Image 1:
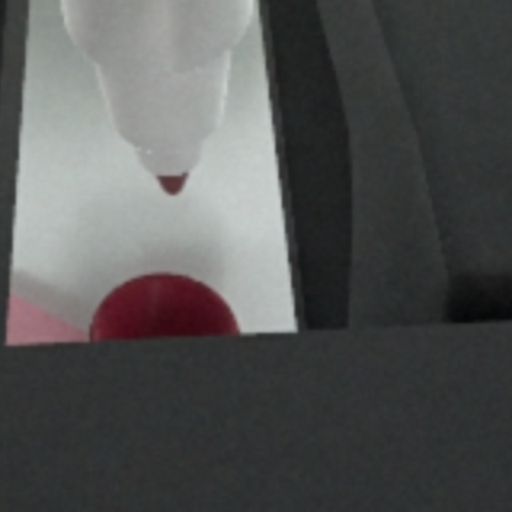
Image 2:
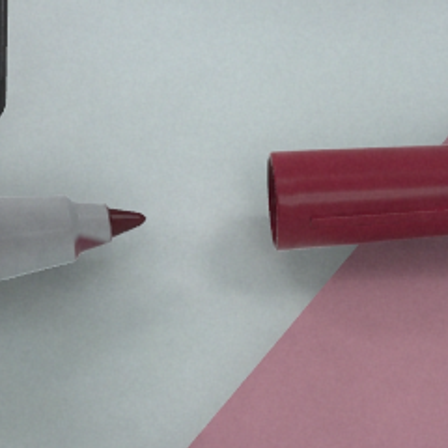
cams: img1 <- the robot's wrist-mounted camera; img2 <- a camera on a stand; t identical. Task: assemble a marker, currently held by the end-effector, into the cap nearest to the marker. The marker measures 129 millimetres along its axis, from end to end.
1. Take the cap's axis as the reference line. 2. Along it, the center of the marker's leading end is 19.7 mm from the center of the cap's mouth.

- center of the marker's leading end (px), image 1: [173, 193]
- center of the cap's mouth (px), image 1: [164, 336]
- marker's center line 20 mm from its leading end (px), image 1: [162, 48]
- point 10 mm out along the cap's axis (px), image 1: [169, 274]
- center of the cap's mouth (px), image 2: [272, 201]
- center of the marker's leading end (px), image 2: [147, 218]
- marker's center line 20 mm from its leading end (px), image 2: [19, 234]
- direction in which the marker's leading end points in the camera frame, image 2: [0.98, -0.14, 0.14]
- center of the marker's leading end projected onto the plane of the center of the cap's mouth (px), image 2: [272, 210]
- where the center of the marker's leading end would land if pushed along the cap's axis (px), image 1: [164, 319]

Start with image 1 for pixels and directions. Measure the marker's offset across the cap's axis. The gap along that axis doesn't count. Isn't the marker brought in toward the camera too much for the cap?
No

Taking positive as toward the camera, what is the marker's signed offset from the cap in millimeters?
-2 mm

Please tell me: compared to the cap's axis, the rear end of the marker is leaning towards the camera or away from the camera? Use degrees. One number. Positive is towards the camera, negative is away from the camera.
+1

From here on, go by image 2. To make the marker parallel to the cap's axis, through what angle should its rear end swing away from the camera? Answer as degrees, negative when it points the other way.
+5
